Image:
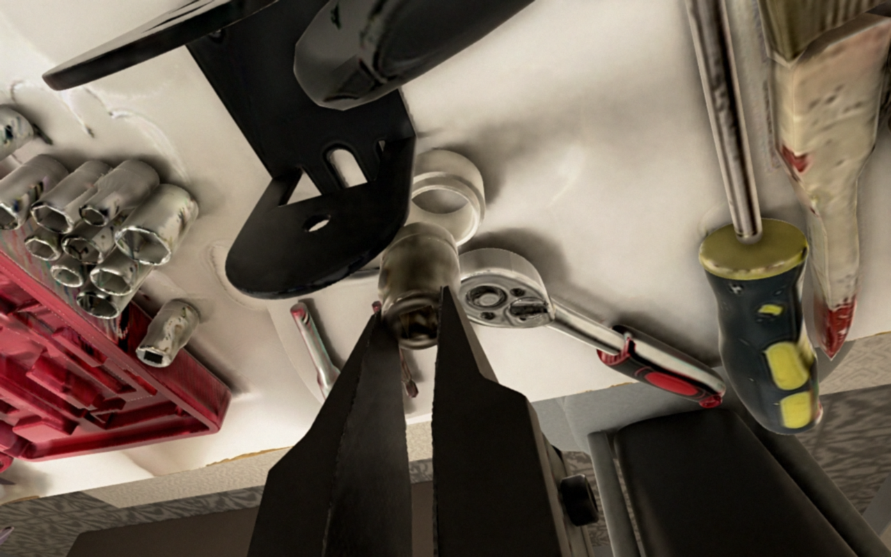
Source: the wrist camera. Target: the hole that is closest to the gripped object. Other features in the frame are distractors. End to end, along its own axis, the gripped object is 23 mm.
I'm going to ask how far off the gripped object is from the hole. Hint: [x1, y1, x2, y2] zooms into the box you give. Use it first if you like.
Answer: [240, 90, 550, 400]
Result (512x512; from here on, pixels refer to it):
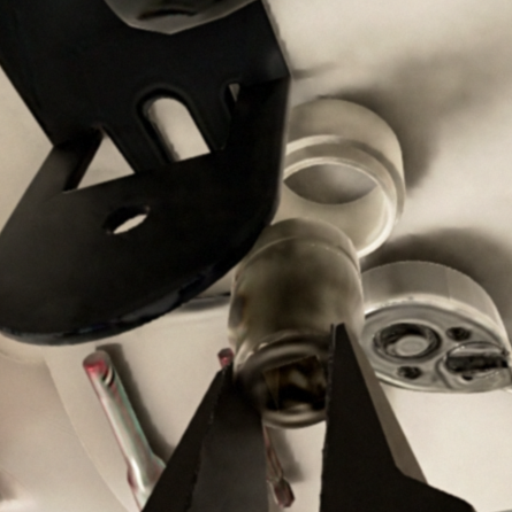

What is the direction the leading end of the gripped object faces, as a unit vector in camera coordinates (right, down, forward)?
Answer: [-0.07, -0.67, 0.74]

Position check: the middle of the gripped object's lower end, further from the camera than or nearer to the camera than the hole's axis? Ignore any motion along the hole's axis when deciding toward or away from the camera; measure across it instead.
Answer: Nearer

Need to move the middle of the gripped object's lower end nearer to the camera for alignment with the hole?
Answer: No

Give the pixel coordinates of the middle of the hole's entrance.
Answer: [329, 212]

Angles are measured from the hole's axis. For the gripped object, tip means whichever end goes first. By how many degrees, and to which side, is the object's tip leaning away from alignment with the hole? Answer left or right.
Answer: 4 degrees, left

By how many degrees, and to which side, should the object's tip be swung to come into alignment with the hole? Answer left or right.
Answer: 4 degrees, right

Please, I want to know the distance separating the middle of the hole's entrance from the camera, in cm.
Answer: 13.2 cm

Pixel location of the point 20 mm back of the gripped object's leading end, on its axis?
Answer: [301, 375]

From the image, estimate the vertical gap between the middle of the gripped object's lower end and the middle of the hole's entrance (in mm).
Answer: 27.6 mm

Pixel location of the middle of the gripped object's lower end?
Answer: [297, 273]

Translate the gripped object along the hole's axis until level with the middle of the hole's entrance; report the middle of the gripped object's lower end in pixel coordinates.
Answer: [304, 171]

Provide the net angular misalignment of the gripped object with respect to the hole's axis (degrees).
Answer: 4°
